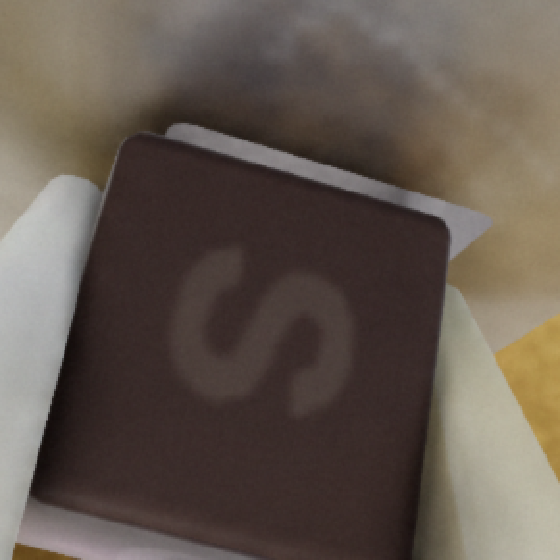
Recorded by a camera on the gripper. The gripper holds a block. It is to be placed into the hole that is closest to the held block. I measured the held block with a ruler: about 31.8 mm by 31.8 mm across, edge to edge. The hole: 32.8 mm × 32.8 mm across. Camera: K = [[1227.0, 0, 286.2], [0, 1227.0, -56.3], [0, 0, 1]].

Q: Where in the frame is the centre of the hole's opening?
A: (292, 227)

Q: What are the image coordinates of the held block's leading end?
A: (258, 223)

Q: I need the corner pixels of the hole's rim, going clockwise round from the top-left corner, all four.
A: (173, 118), (500, 218), (387, 313), (118, 235)

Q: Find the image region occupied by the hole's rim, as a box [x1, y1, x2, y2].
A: [118, 118, 500, 313]

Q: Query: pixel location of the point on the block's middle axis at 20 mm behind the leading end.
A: (213, 426)

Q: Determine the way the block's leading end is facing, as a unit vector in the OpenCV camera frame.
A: [0.19, -0.81, 0.56]

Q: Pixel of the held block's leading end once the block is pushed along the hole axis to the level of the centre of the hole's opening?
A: (262, 204)

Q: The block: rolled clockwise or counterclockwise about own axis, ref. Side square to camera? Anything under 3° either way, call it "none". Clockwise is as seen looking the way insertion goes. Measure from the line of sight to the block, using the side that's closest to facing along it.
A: Clockwise

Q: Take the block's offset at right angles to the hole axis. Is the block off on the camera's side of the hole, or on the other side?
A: the camera's side

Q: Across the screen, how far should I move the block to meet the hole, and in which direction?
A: 4 mm to the right

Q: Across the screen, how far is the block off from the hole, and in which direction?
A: 4 mm to the left

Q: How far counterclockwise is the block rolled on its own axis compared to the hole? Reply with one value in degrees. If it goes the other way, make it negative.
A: 1

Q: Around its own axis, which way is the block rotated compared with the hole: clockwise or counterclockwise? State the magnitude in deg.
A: 1° counterclockwise

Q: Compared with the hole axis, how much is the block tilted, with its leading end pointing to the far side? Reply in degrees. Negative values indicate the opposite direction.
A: -1

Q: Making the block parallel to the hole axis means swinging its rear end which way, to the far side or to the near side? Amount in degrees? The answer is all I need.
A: 1° to the near side
